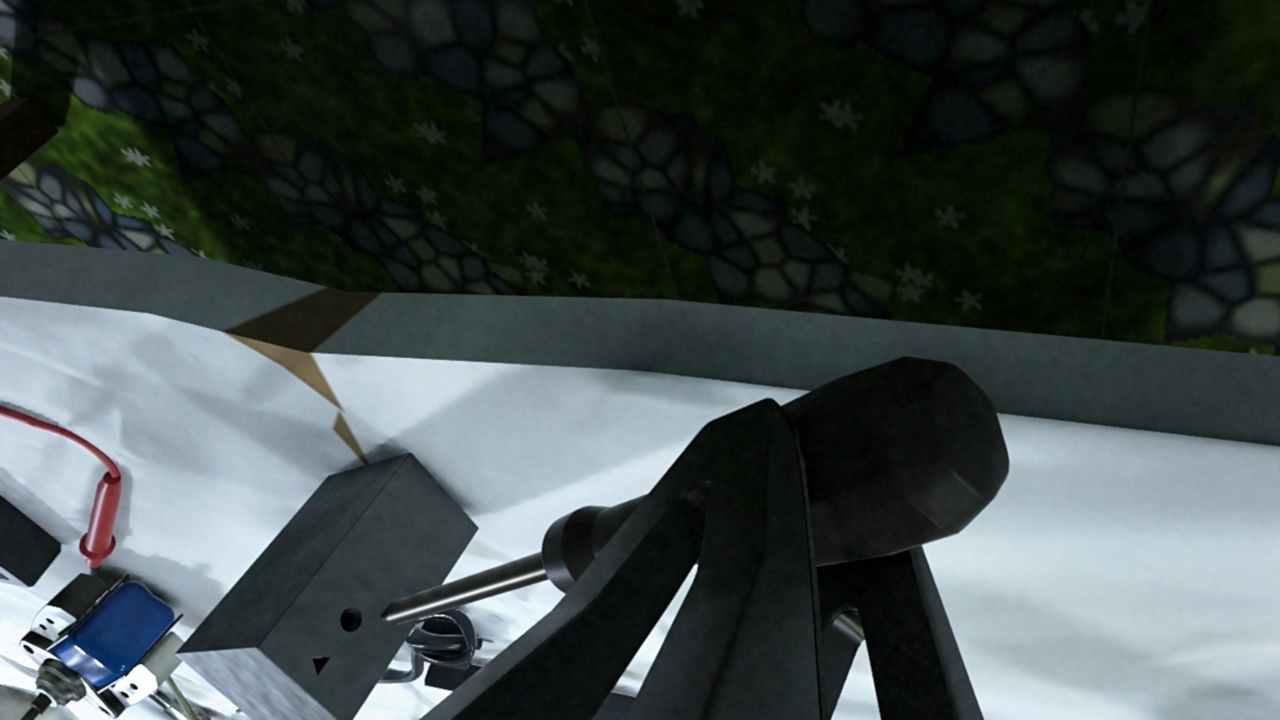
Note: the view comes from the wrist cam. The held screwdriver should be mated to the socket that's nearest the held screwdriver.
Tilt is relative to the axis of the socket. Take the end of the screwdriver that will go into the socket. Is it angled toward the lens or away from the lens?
Away from the lens
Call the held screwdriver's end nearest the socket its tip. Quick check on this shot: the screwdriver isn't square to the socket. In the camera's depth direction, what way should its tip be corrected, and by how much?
Toward the camera, 9°
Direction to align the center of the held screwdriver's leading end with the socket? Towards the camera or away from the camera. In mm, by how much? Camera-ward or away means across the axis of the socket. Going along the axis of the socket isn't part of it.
Away, 2 mm
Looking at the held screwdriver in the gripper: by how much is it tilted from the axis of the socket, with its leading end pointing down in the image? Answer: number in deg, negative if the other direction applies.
+5
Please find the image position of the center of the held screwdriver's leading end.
(384, 616)
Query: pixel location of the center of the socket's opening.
(351, 619)
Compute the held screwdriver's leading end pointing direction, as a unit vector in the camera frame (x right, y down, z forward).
[-0.64, 0.34, 0.69]
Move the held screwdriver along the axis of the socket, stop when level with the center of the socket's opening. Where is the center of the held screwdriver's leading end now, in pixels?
(343, 620)
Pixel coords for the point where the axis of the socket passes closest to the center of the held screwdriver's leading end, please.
(392, 615)
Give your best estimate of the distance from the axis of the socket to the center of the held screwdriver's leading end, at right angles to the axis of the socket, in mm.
2 mm
